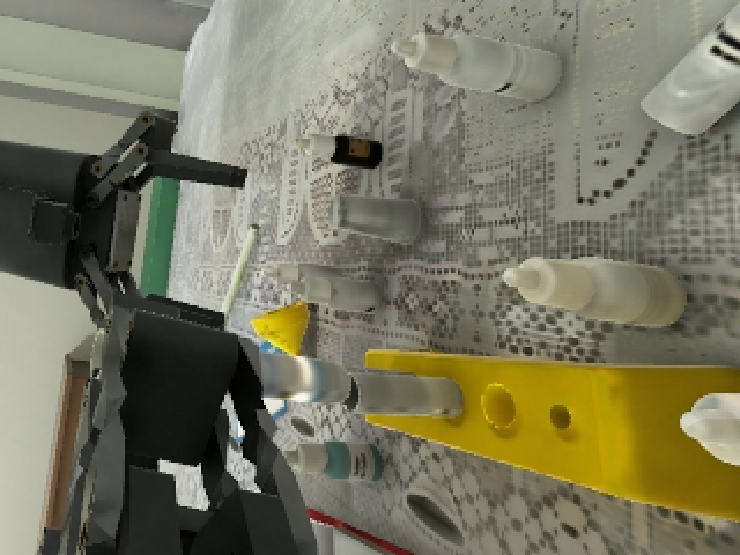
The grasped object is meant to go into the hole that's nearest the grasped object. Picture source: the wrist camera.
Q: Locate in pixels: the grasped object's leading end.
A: [342, 383]
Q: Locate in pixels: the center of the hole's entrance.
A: [497, 405]
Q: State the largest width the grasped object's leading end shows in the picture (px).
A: 36 px
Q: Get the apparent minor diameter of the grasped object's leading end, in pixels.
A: 22 px
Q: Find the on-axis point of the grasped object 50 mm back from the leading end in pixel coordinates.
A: [227, 370]
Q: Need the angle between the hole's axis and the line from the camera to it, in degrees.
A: 48°
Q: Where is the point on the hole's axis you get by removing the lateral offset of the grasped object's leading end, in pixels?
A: [346, 391]
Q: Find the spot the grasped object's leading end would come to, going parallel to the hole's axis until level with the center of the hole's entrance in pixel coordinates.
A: [491, 397]
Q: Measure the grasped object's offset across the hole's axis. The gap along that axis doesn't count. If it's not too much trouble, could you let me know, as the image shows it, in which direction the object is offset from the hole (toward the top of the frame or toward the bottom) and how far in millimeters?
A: Toward the top of the frame, 2.8 mm
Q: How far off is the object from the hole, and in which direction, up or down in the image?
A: 2.8 mm up
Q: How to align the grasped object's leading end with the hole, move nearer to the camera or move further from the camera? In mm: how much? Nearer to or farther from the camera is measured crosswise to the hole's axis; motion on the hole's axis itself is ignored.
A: Nearer, 3.0 mm
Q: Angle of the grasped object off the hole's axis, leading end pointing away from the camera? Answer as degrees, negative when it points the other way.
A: 9
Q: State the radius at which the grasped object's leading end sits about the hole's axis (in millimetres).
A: 4.1 mm
